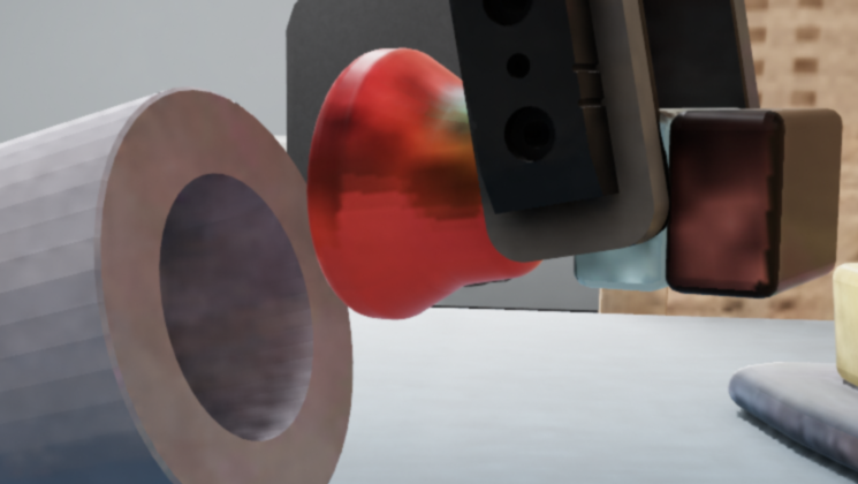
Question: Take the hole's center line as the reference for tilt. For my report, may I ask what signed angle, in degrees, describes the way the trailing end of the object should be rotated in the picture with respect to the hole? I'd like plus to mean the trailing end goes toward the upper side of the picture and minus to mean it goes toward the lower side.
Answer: +14.1°

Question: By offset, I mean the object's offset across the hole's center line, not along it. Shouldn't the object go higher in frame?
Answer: No

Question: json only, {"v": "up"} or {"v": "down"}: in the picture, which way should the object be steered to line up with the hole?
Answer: {"v": "down"}

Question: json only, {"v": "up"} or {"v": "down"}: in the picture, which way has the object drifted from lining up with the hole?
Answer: {"v": "up"}

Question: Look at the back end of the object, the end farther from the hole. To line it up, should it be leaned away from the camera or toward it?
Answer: Away

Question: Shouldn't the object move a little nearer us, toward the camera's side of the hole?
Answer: Yes

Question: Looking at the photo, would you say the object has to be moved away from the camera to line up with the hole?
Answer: No

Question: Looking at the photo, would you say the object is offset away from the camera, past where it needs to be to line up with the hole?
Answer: Yes
